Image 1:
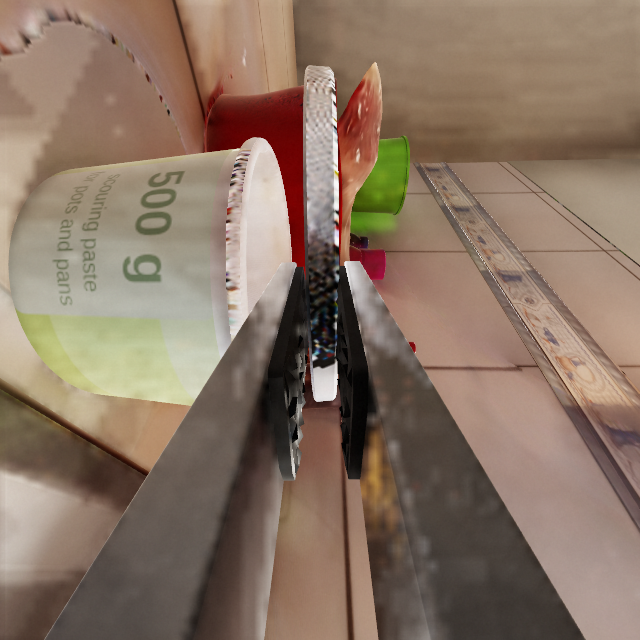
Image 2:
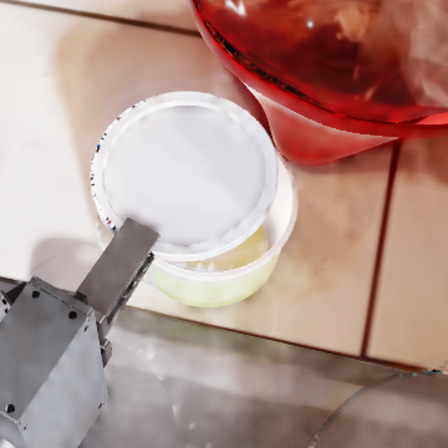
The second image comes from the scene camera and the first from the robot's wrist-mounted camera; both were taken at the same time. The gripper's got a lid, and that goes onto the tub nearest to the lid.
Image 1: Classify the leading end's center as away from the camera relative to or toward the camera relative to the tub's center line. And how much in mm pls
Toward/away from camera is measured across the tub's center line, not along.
Toward, 7 mm
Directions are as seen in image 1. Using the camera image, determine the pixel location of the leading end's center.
(314, 255)
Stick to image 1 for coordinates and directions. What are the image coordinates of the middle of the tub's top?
(279, 288)
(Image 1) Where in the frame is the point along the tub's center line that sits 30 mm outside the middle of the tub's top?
(341, 288)
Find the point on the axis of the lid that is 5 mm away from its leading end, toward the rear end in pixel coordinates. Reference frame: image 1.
(325, 255)
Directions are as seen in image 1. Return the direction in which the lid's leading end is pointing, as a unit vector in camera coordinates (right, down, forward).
[-1.00, 0.02, 0.02]
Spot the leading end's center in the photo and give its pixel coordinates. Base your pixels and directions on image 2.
(183, 176)
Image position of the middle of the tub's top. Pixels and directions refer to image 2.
(206, 197)
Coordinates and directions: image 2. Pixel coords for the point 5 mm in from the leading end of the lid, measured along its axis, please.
(183, 173)
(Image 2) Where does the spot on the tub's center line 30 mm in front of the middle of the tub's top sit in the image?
(206, 177)
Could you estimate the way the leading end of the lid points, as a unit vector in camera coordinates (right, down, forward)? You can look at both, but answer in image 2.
[0.13, 0.49, 0.86]
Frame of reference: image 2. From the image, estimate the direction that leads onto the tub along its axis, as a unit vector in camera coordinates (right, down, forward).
[0.12, 0.48, 0.87]
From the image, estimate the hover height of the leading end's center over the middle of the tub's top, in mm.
17 mm
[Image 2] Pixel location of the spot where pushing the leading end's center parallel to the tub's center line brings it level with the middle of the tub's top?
(184, 188)
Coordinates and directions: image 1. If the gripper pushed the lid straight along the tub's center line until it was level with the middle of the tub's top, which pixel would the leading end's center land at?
(276, 255)
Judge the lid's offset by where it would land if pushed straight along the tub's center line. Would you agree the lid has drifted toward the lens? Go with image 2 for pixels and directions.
No
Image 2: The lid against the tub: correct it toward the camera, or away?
toward the camera
